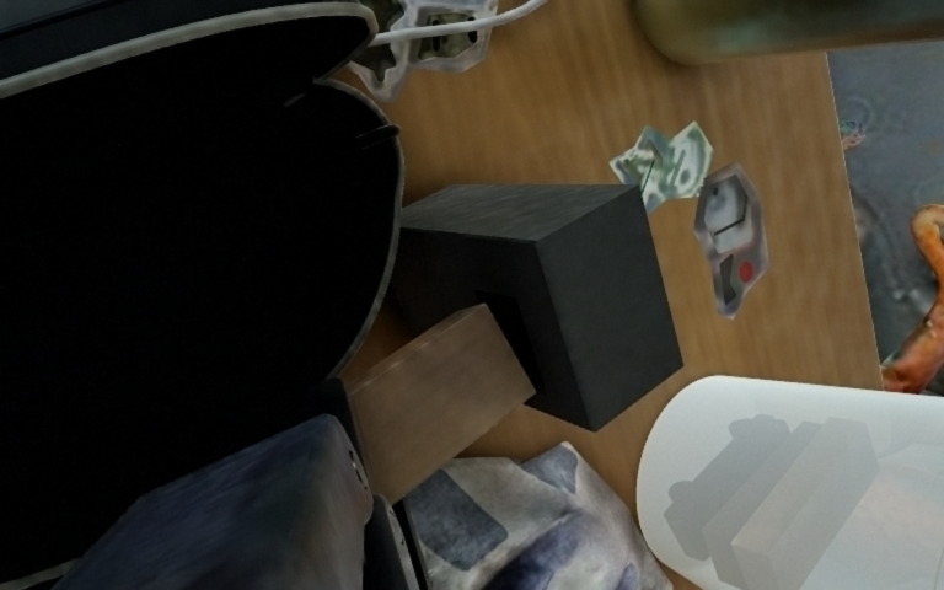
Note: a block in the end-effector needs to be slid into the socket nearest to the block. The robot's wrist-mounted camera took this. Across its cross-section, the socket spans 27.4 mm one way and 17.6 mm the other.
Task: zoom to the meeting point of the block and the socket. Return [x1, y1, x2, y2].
[340, 190, 710, 560]
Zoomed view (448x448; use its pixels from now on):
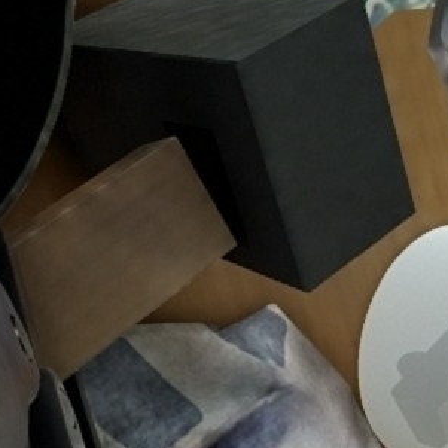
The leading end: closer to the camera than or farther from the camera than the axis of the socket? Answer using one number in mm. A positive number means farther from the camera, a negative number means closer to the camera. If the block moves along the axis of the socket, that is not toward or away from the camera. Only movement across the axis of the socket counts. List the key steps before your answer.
Leading end at [189, 193], socket at [205, 183]
Gap along the axis ≈ 6.9 mm
Pushed straight in, it lands at [215, 176]
Its miss has a component of 11.3 px closer to the camera
Scale that way ≈ 2.3 px/mm
Offset = 11.3 / 2.3 = 4.9 mm
Final answer: -4.9
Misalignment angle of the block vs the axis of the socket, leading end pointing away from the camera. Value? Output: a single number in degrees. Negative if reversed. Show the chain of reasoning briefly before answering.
Leading end at [189, 193]
30 mm back along its center line: [70, 278]
If it were straight, that would be at [64, 270]
The difference has a component of 0.5 px closer to the camera
At about 1.64 px/mm, that's 0.5 / 1.64 = 0.3 mm
Its rear end leans asin(0.3 / 30) = 1° that way, so its leading end points farther from the camera
Final answer: 1
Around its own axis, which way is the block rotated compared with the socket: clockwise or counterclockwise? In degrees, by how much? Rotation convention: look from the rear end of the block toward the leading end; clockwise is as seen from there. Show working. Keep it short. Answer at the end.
Across its leading end, its midline runs from [158, 139] to [219, 245]
Matched to the socket, that would run from [168, 139] to [209, 244]
So it's rolled about 16° counterclockwise
Final answer: Counterclockwise, 16°
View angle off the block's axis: 63°
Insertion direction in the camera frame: [0.77, -0.44, 0.45]
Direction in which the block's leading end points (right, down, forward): [0.74, -0.48, 0.47]
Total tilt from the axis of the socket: 3°
